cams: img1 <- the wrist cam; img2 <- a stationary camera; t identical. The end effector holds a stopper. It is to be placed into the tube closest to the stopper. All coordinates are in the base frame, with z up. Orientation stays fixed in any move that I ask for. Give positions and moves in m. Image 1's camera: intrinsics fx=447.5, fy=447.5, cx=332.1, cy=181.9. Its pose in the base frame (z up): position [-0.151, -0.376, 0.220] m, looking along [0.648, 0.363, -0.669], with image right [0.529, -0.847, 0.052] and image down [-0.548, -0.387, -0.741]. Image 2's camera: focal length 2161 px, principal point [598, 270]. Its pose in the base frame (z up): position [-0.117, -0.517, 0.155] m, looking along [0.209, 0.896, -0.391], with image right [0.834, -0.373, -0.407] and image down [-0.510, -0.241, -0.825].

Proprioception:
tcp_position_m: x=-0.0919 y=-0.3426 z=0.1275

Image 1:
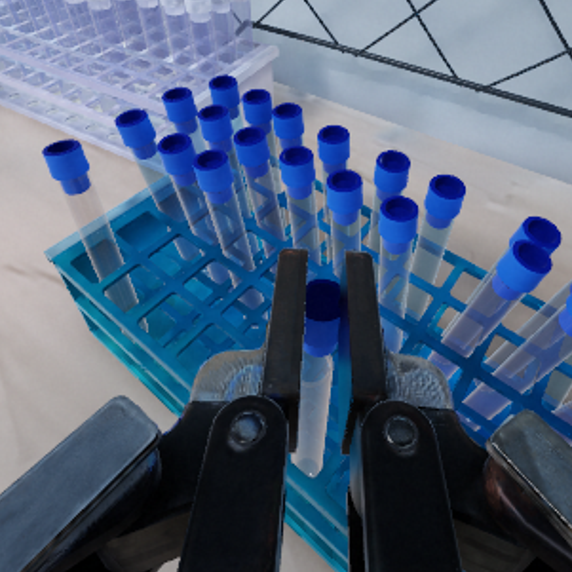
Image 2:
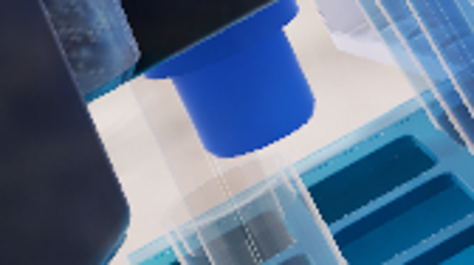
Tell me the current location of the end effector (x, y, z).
x=-0.0919 y=-0.3426 z=0.1275
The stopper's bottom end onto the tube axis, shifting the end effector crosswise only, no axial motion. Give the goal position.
x=-0.0972 y=-0.3436 z=0.1275
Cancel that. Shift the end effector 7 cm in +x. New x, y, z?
x=-0.0219 y=-0.3426 z=0.1275
